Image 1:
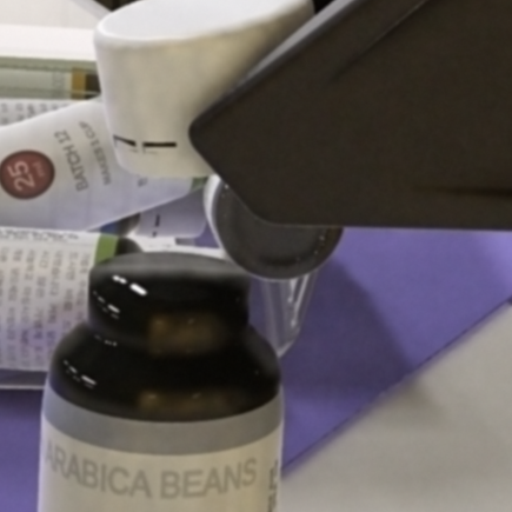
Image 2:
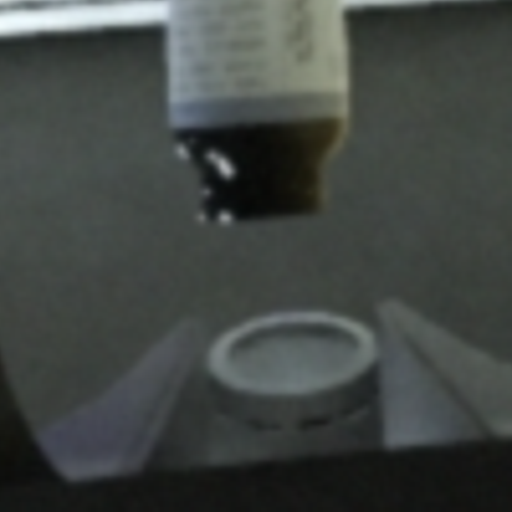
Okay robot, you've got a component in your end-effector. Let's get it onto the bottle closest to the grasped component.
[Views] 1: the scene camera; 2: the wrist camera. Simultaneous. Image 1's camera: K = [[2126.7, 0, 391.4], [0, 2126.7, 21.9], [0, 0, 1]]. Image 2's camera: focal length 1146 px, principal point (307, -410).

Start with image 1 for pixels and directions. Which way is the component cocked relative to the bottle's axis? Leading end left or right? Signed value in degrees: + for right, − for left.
13
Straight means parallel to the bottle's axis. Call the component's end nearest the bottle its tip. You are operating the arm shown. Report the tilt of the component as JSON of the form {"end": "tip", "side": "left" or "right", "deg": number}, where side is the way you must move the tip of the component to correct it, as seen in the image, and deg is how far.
{"end": "tip", "side": "left", "deg": 13}
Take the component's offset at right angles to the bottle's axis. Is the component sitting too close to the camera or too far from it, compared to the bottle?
Too close
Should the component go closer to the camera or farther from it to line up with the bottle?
Farther
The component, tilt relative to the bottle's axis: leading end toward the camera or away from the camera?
Away
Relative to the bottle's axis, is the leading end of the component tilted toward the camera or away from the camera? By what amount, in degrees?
3 deg away
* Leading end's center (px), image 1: (224, 140)
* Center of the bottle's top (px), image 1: (170, 275)
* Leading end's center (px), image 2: (293, 350)
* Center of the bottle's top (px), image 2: (263, 213)
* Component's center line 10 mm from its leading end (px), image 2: (298, 442)
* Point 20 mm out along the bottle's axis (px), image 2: (271, 398)
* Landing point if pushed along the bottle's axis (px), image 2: (287, 214)
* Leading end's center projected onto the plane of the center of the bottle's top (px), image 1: (216, 284)
